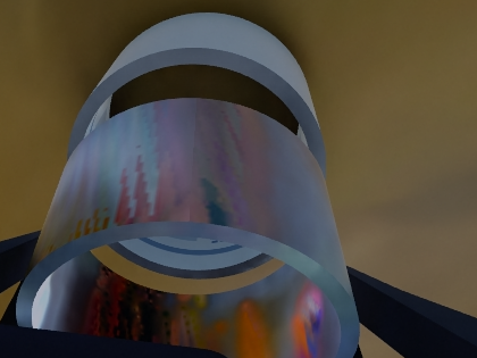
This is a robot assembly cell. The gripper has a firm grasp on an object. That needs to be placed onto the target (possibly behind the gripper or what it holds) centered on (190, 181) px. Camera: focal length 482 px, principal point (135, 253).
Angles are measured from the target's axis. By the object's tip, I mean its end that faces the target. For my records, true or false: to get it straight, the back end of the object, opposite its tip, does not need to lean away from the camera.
True
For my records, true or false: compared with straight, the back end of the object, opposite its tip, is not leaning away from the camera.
False
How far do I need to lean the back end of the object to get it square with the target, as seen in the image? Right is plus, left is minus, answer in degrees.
-4°
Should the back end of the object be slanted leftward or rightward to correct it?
It should be slanted leftward.
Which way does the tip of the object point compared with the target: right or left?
Left
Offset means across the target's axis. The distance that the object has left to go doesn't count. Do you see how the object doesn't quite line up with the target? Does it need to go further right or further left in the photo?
It needs to go further left.
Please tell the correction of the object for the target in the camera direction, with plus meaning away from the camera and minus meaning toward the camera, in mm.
-6.1 mm
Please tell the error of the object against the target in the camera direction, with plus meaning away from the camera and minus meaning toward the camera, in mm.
+6.1 mm
